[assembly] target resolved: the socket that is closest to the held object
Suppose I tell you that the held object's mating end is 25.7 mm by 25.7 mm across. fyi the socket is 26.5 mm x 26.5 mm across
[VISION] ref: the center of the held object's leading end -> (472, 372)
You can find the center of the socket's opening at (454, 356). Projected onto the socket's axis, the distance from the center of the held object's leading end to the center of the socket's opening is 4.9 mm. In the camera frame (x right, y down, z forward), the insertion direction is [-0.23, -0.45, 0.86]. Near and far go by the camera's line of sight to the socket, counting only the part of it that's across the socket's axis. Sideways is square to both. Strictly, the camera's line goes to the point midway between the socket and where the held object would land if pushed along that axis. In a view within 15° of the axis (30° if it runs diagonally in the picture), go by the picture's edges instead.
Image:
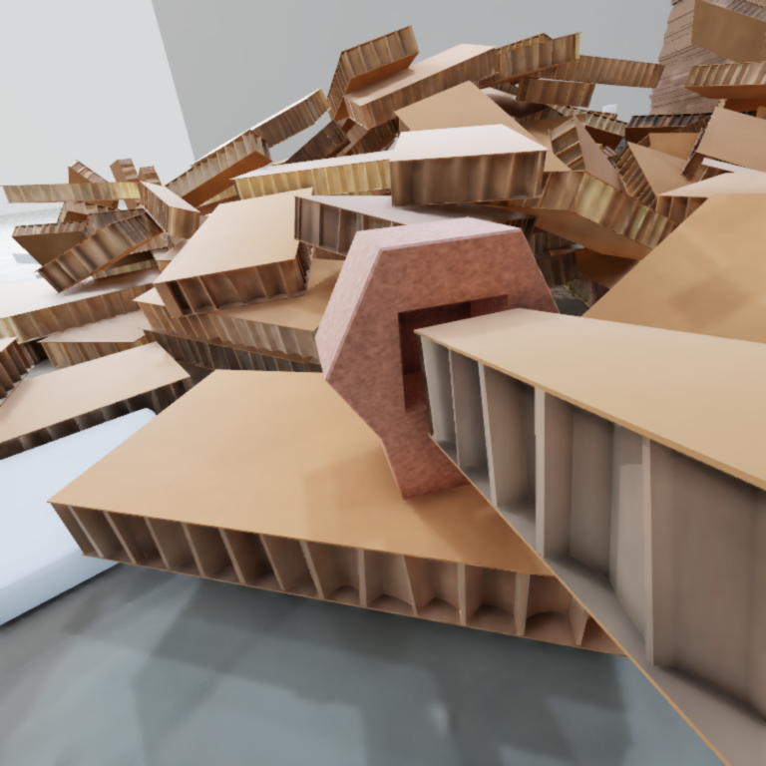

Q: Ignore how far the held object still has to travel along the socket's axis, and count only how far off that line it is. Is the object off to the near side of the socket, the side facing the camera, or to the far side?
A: far

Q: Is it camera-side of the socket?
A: No.

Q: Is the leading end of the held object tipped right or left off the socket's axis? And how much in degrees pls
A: 8 degrees left

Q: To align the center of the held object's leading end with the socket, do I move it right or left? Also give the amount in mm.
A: 0.3 mm left

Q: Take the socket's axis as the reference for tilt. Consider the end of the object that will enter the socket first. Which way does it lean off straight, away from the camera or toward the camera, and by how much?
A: Away from the camera, 8°

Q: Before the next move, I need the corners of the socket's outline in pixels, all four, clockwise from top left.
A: (397, 312), (508, 294), (502, 393), (405, 413)

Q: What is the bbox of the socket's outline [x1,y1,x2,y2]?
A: [397, 294, 508, 413]

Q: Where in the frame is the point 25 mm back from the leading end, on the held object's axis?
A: (535, 405)

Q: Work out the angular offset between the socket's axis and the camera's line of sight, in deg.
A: 33

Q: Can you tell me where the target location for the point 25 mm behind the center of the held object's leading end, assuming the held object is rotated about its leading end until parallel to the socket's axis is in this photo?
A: (531, 431)

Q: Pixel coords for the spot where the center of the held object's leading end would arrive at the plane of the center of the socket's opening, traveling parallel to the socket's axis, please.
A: (464, 364)
